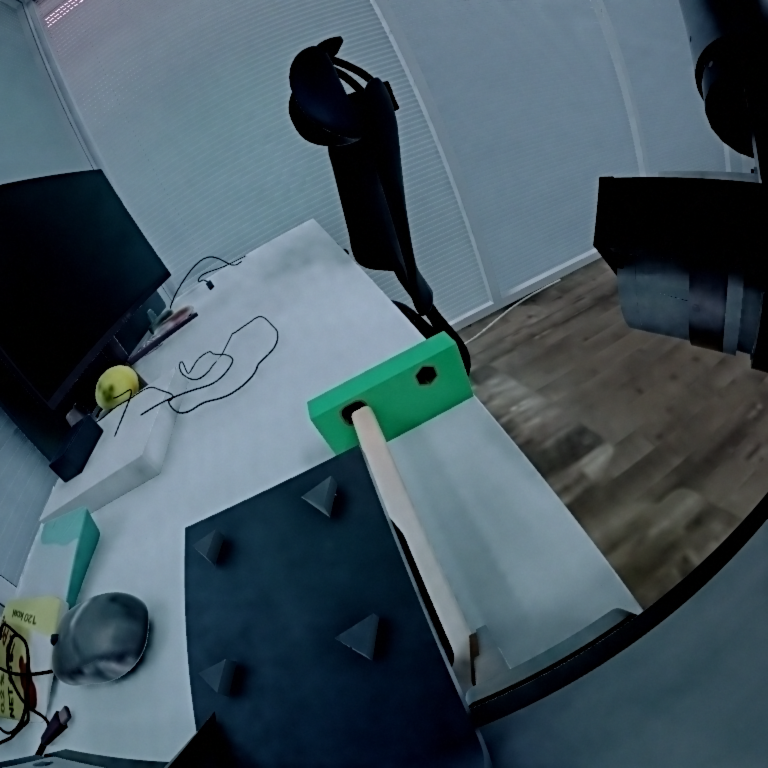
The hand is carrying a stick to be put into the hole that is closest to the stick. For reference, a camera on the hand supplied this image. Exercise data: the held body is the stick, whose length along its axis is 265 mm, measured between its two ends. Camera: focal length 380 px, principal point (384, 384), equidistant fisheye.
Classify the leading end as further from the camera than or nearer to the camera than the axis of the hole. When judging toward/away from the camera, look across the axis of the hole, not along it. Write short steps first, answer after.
Leading end at (362, 415), hole at (355, 413)
Gap along the axis ≈ 1.8 mm
Pushed straight in, it lands at (362, 414)
Its miss has a component of 3.6 px further from the camera
Scale that way ≈ 1.33 px/mm
Offset = 3.6 / 1.33 = 2.7 mm
=> Further
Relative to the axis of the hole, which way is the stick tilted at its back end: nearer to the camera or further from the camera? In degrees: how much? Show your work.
If it were straight, the stick would be seen about 37° from end-on
It's seen about 37° from end-on
Its back end leans 37 - 37 = 0°
=> 0 degrees
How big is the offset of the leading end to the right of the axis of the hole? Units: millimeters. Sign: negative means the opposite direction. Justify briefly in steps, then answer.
Leading end at (362, 415), hole at (355, 413)
Gap along the axis ≈ 1.8 mm
Pushed straight in, it lands at (362, 414)
Its miss has a component of 6.3 px to the right
Scale that way ≈ 1.64 px/mm
Offset = 6.3 / 1.64 = 3.8 mm
=> 3.8
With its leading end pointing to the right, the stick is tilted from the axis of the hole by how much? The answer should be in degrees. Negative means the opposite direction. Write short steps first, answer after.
Leading end at (362, 415)
50 mm back along its center line: (384, 471)
If it were straight, that would be at (384, 470)
The difference has a component of 0.4 px to the left
At about 1.98 px/mm, that's 0.4 / 1.98 = 0.2 mm
Its back end leans asin(0.2 / 50) = 0° that way
=> 0
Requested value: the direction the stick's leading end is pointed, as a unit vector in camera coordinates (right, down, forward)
[-0.26, -0.50, 0.83]
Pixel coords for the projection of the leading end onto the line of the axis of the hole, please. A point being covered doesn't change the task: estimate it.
(355, 414)
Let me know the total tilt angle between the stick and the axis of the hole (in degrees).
1 degree
